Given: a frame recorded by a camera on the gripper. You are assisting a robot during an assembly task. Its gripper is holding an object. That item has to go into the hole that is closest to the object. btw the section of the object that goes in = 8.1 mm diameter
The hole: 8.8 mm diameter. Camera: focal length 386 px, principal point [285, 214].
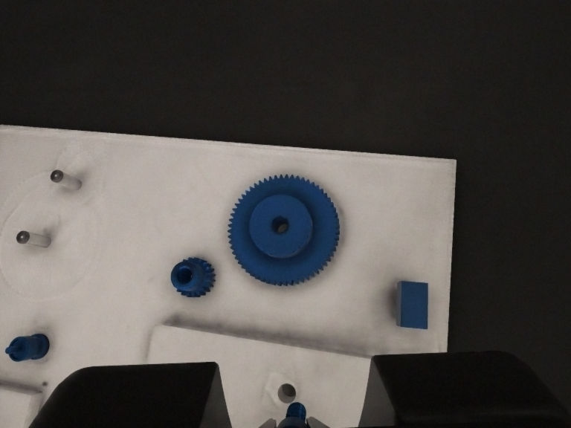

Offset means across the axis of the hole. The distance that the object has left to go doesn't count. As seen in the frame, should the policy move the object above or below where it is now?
Above
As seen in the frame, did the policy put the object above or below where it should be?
Below
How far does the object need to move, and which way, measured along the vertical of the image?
2.0 mm toward the top
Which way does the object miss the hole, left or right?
right
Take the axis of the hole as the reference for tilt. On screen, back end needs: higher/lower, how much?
Higher, 8°
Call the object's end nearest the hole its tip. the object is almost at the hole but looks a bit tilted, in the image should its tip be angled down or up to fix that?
its tip should be angled down.
